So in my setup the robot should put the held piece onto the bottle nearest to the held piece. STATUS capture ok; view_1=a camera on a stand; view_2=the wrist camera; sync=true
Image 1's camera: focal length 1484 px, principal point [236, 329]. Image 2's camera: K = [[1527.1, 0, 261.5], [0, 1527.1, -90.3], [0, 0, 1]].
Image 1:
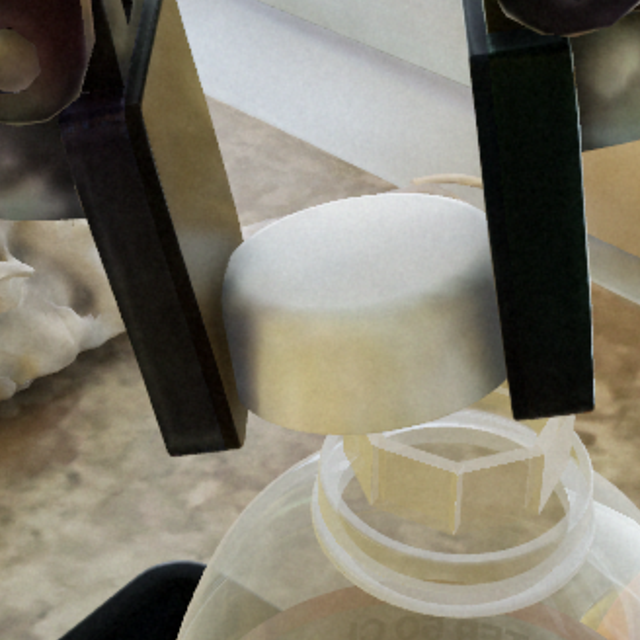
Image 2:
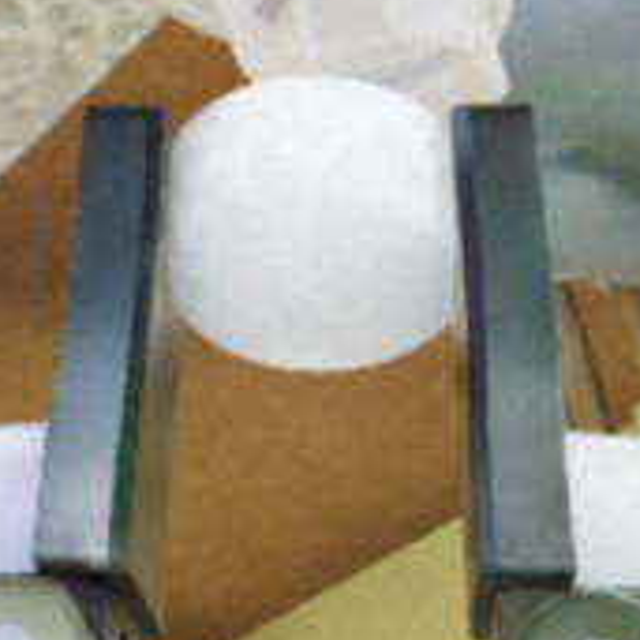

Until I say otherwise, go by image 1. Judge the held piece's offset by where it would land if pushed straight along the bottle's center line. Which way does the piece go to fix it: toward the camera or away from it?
Away from the camera, 2.1 mm.
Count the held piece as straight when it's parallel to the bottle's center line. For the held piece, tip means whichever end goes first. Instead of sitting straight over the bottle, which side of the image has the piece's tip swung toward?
Right
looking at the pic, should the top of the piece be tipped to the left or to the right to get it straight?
right
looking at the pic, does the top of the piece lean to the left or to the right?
left
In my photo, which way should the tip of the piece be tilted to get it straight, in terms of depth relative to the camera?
Away from the camera
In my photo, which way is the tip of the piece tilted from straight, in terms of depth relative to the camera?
Toward the camera
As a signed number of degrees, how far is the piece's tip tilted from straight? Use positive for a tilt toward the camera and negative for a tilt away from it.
+9.2°
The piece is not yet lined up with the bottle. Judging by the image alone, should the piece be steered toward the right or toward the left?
Toward the right
